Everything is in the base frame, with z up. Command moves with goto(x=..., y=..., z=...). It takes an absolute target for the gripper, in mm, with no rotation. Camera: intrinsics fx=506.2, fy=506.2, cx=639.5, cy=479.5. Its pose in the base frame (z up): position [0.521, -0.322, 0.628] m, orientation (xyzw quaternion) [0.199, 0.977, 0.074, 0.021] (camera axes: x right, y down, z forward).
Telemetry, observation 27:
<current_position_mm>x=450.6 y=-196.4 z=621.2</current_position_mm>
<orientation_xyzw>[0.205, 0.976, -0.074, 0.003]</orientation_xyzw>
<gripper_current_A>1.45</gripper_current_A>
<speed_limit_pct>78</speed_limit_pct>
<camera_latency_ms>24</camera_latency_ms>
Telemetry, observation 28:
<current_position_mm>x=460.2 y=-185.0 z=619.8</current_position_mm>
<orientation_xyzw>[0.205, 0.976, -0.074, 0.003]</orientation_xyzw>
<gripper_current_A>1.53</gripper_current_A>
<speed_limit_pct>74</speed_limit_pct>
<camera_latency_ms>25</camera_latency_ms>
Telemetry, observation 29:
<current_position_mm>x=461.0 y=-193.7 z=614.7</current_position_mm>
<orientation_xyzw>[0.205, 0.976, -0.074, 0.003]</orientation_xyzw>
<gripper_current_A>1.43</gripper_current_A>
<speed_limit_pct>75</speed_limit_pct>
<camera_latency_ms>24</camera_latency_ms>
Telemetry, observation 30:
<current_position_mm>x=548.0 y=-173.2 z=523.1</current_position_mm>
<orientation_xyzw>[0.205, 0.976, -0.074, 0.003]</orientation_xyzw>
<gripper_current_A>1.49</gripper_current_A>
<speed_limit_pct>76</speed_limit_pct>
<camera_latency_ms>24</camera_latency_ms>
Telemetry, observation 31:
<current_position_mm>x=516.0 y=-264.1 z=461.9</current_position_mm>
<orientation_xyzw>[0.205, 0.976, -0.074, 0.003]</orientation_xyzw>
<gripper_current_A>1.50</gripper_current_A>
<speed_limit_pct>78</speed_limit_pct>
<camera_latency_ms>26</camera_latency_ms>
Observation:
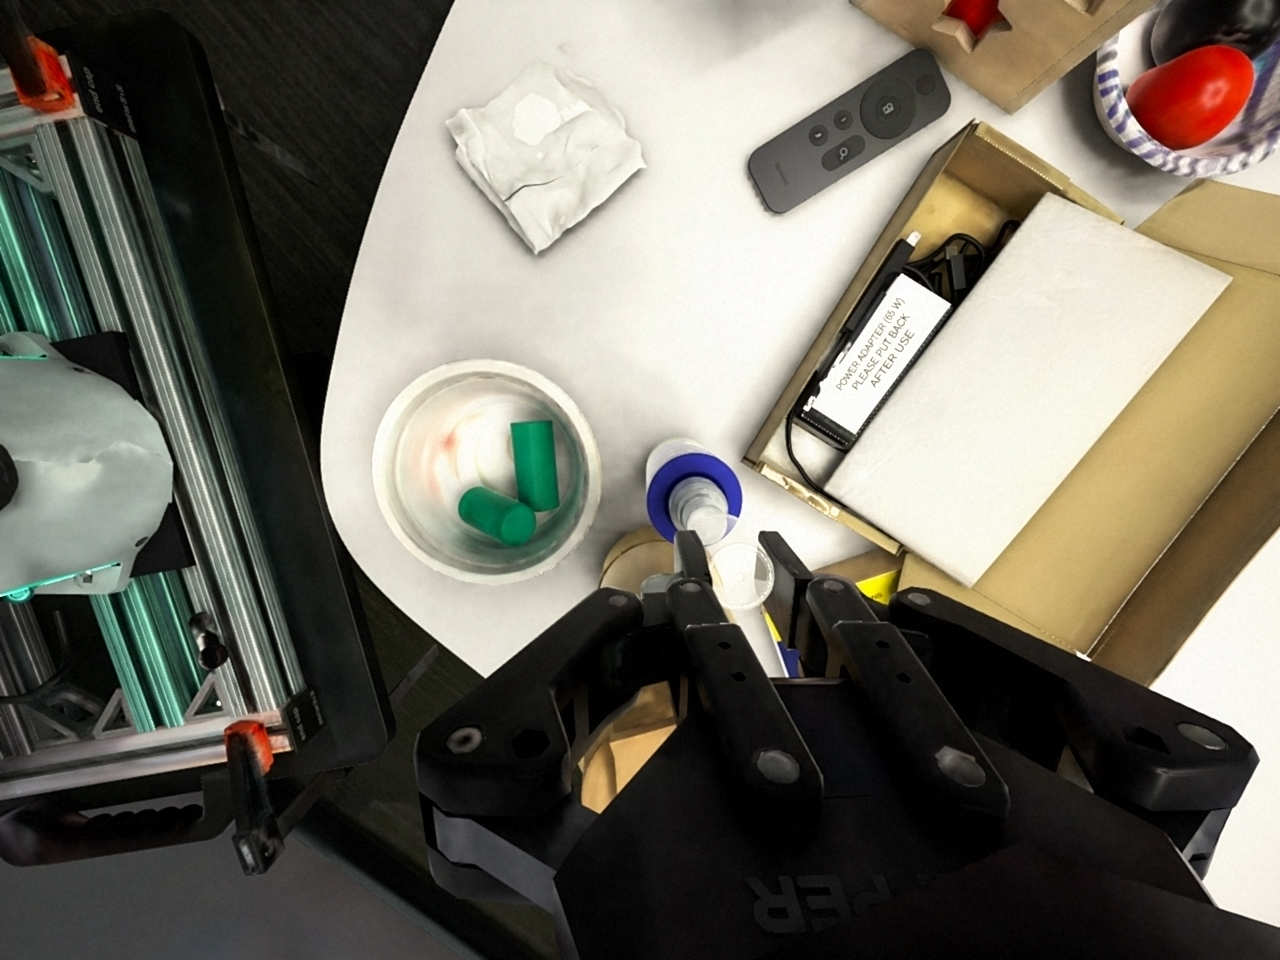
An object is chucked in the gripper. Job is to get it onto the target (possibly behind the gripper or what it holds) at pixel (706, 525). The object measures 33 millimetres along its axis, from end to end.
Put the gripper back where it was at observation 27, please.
goto(x=450.6, y=-196.4, z=621.2)
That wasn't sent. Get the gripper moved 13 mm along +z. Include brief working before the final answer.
Now at x=516.0 y=-264.1 z=461.9
Move by x=0.0 y=0.0 z=13.0
x: 516.0 + 0.0 = 516.0
y: -264.1 + 0.0 = -264.1
z: 461.9 + 13.0 = 474.9
So: goto(x=516.0, y=-264.1, z=474.9)
